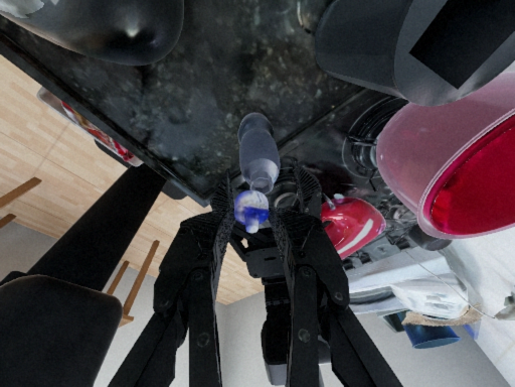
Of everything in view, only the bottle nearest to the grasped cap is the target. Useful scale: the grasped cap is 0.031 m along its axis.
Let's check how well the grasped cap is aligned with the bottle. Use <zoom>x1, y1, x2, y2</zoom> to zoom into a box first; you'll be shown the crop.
<zoom>190, 140, 300, 250</zoom>
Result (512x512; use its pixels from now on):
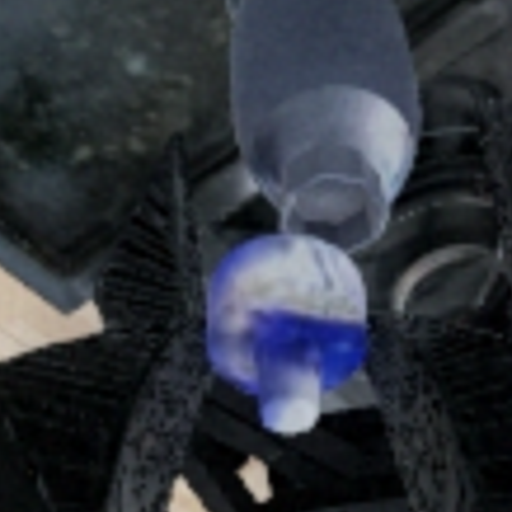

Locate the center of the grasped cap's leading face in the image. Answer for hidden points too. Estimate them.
(286, 293)

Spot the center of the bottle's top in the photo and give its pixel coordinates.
(333, 217)

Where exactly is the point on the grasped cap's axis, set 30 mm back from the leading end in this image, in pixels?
(289, 411)

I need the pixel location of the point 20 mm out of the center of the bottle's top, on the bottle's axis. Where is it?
(340, 274)

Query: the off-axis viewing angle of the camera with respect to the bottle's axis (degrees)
37°

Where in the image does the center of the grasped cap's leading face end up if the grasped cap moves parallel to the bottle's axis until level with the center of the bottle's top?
(282, 203)

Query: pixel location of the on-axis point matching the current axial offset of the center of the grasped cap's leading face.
(344, 307)

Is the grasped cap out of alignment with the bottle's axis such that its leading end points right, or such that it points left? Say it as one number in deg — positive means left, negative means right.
-1

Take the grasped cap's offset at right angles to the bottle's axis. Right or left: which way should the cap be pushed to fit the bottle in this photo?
It should be pushed to the right.

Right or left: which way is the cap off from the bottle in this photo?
It's off to the left.

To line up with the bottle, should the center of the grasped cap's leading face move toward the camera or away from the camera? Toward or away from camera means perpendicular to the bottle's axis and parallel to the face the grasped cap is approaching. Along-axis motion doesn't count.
away
